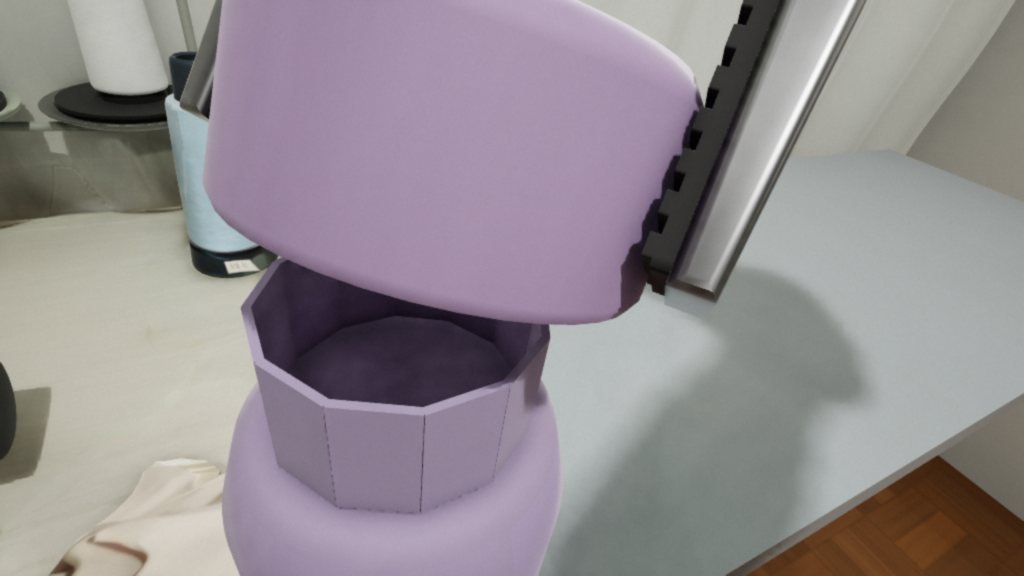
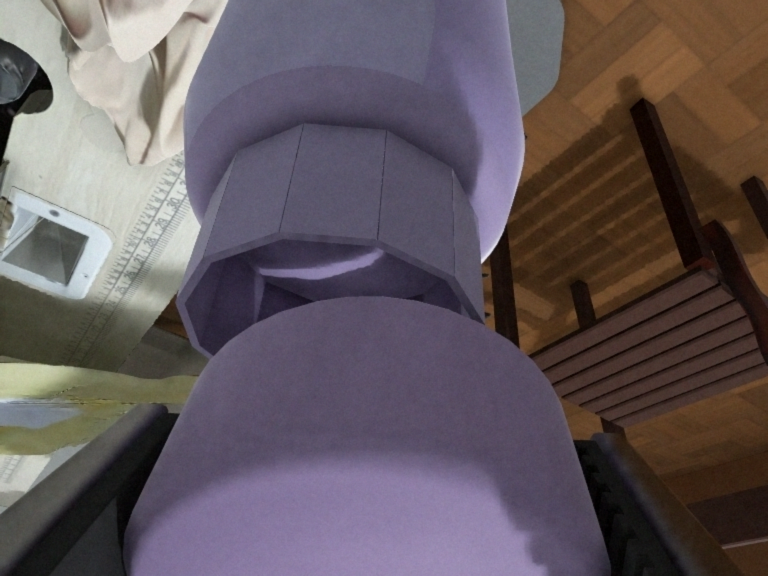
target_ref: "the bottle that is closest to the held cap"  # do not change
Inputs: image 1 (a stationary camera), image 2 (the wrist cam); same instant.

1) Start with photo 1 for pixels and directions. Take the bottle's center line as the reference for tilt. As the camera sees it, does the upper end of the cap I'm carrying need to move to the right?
No

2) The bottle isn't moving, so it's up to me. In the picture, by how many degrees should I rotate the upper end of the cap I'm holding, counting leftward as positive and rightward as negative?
12°

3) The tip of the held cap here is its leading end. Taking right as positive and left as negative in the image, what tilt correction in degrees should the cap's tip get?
12°

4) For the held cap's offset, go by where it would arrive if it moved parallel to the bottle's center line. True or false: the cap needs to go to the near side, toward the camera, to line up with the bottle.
False

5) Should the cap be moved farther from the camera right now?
Yes

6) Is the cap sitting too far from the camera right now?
No

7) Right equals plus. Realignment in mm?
-4.6 mm

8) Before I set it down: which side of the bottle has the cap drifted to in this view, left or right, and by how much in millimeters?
Right, 4.6 millimeters

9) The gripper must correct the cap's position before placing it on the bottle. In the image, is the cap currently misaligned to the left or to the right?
To the right

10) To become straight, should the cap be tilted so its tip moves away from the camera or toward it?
It should be tilted so its tip moves away from the camera.

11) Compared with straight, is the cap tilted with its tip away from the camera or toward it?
It's tilted with its tip toward the camera.

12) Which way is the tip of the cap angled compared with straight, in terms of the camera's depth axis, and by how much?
Toward the camera, 17°
